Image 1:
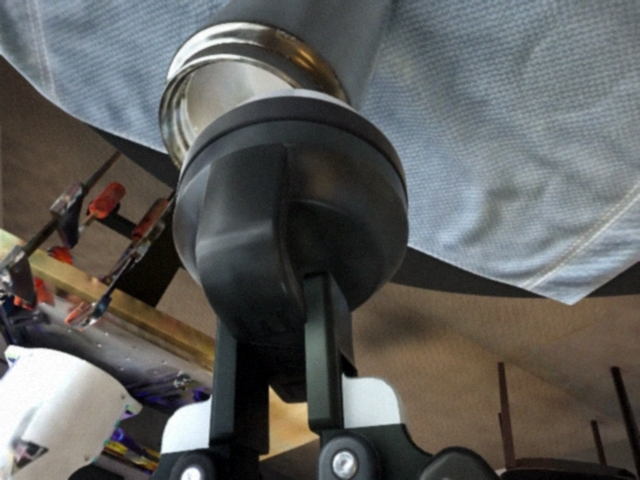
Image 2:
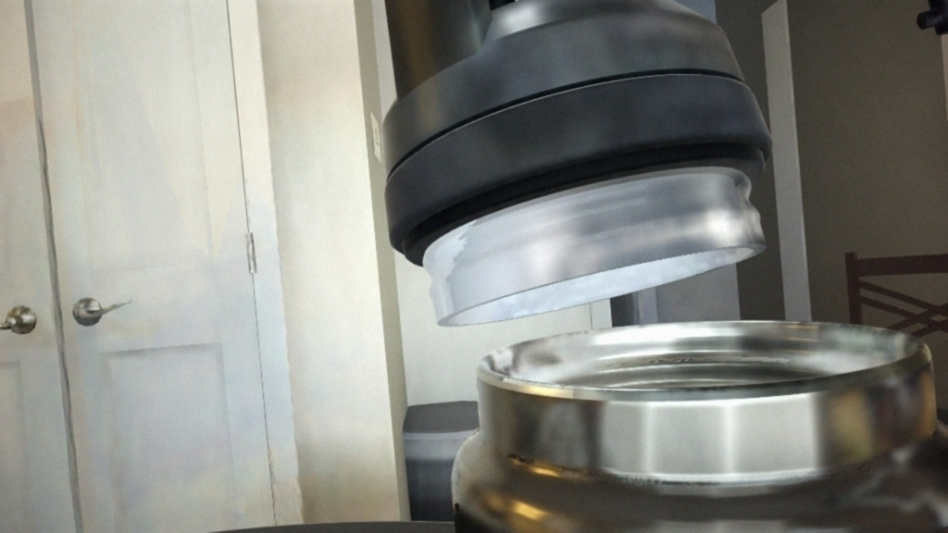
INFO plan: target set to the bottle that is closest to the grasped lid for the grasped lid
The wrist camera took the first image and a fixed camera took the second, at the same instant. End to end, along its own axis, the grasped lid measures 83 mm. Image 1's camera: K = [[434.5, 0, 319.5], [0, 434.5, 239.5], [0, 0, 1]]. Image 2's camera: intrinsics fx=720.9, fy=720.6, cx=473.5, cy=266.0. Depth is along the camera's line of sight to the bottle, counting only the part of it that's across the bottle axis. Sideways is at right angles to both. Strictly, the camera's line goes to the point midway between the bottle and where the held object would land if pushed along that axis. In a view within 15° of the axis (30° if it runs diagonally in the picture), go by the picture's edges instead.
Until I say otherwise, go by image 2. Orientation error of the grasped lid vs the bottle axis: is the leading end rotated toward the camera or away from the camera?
toward
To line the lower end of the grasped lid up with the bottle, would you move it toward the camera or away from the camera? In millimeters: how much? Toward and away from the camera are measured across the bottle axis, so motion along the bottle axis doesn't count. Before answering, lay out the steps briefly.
Image 2: leading end at (596, 290), bottle at (682, 346)
Image 1: leading end at (296, 172), bottle at (244, 146)
Let g be the gap along the axis, d the offset away from image 2's camera, and s the offset to the right in image 2
s ≈ -15.1 mm
In image 2 it looks 12.2 mm out along the axis: 0.99 g + 0.15 d + 0.01 s = 12.2
In image 1 it looks 21.7 mm across the axis (right is positive): 0.98 d - 0.19 s = 21.7
Solving: g = 9.6 mm, d = 19.2 mm
So: 19.2 mm toward
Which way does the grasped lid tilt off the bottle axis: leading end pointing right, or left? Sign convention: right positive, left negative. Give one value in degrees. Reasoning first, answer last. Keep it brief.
Leading end at (596, 290)
50 mm back along its center line: (541, 67)
If it were straight, that would be at (576, 48)
The difference has a component of 39.4 px left
At about 4.77 px/mm, that's 39.4 / 4.77 = 8.3 mm
Its back end leans asin(8.3 / 50) = 10° that way, so its leading end points right
So: 10
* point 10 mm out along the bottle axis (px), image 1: (235, 160)
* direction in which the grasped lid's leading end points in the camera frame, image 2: [0.21, 0.97, -0.15]
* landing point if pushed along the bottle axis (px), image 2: (600, 336)
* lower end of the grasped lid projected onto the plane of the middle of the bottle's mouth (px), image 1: (301, 158)
